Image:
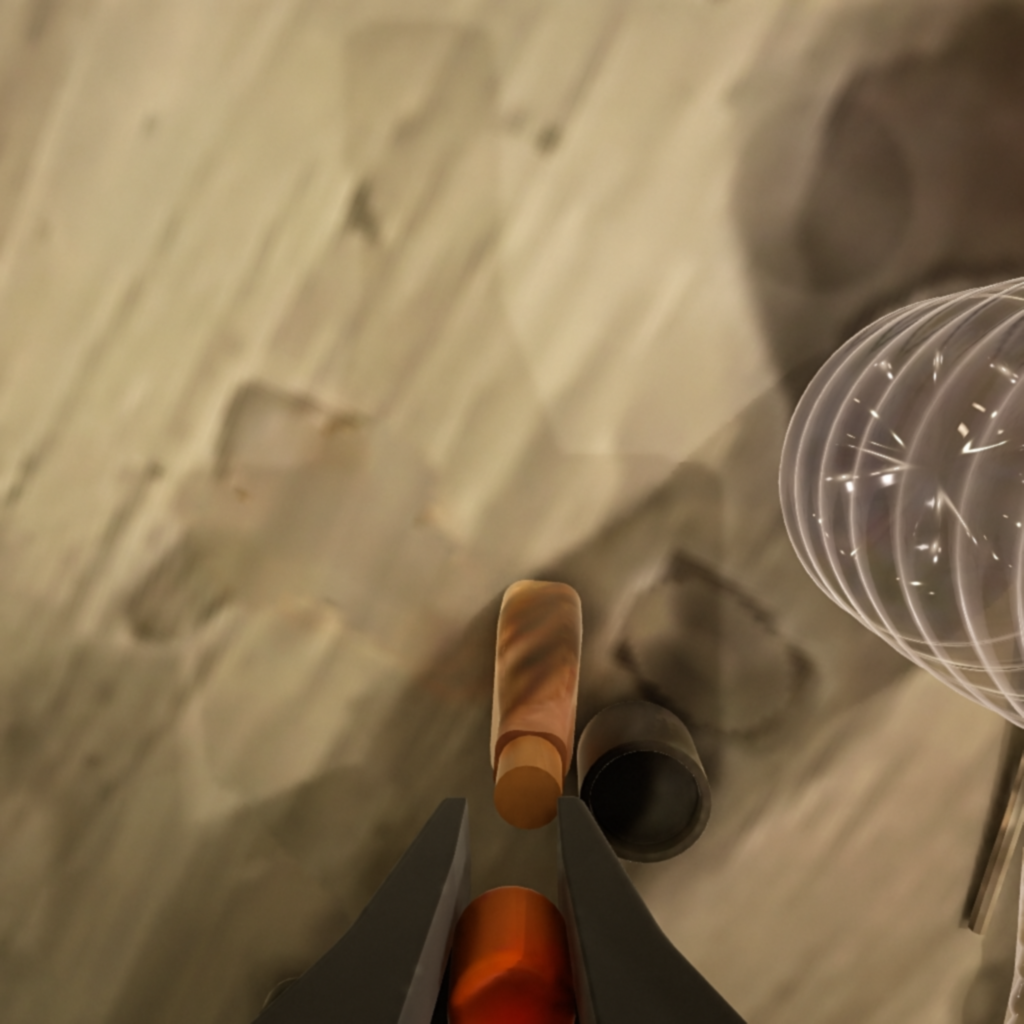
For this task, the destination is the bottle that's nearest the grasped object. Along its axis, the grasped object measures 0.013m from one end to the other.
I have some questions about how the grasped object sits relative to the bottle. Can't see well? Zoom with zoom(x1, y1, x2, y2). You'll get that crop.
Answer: zoom(280, 564, 740, 1024)
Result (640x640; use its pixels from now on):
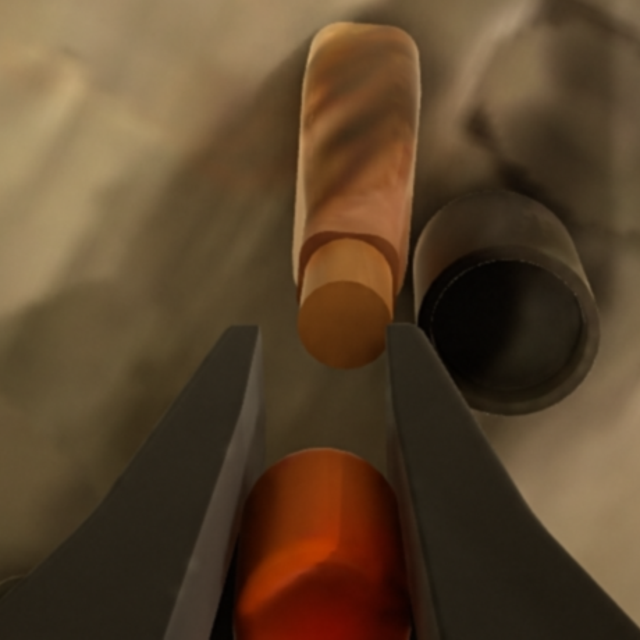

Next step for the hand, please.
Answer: Tilt the grasped object's tail end 2.8 deg left and 7.1 deg away from the camera, pivoting on its leading end. Shift the grasped object 0.6 mm right and 4.2 mm toward the camera. Then slide it straight on.
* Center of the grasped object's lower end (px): x=321, y=520
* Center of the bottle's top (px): x=344, y=325
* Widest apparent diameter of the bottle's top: 95 px
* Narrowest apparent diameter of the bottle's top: 88 px
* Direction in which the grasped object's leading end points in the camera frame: [0.00, -0.04, 1.00]
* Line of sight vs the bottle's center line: 28.8 deg

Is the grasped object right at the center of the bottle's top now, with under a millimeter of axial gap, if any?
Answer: No
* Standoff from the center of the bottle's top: 22.3 mm
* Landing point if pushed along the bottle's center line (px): x=335, y=364
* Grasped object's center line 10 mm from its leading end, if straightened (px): x=313, y=619
